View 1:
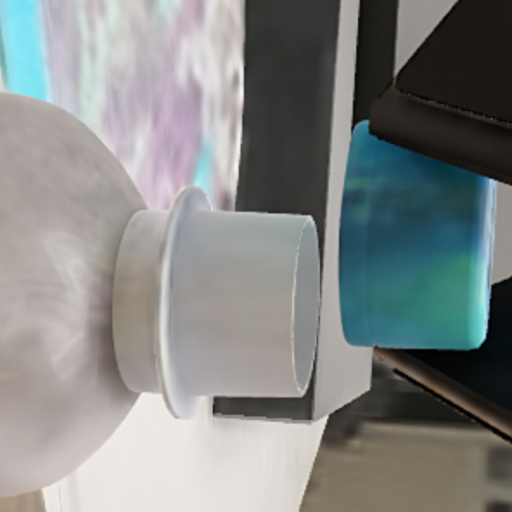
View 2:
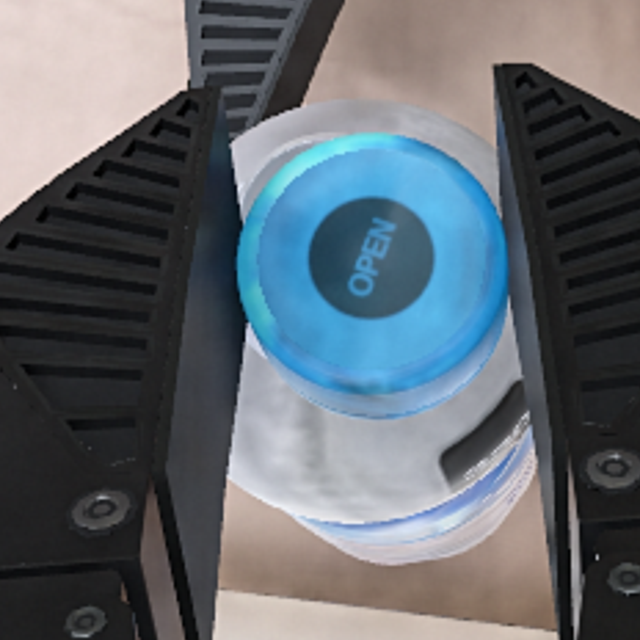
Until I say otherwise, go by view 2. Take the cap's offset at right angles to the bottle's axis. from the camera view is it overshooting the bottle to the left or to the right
to the right
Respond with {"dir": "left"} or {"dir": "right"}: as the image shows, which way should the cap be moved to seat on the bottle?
{"dir": "left"}
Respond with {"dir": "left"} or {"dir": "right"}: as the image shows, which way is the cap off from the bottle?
{"dir": "right"}
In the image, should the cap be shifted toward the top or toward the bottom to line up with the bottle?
Toward the top
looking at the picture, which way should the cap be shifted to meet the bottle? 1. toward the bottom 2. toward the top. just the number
2
